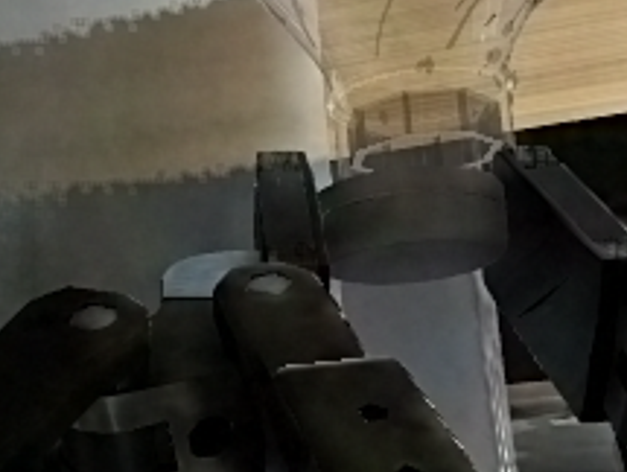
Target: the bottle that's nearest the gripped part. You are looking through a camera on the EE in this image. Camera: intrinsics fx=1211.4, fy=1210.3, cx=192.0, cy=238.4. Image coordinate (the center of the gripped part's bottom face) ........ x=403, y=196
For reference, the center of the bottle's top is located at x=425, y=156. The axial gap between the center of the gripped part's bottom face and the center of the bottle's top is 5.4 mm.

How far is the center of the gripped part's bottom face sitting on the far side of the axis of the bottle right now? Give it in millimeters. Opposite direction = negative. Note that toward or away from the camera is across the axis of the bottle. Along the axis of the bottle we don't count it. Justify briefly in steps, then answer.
Leading end at x=403, y=196, bottle at x=425, y=156
Gap along the axis ≈ 5.4 mm
Pushed straight on, it lands at x=400, y=158
Its miss has a component of 0.0 px away from the camera
Scale that way ≈ 2.13 px/mm
Offset = 0.0 / 2.13 = 0.0 mm
So: 0.0
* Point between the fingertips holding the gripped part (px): x=395, y=210
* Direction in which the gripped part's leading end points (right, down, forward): [-0.05, -0.96, 0.27]
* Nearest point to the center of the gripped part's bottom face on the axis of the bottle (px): x=429, y=193
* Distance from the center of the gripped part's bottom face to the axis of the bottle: 3.4 mm
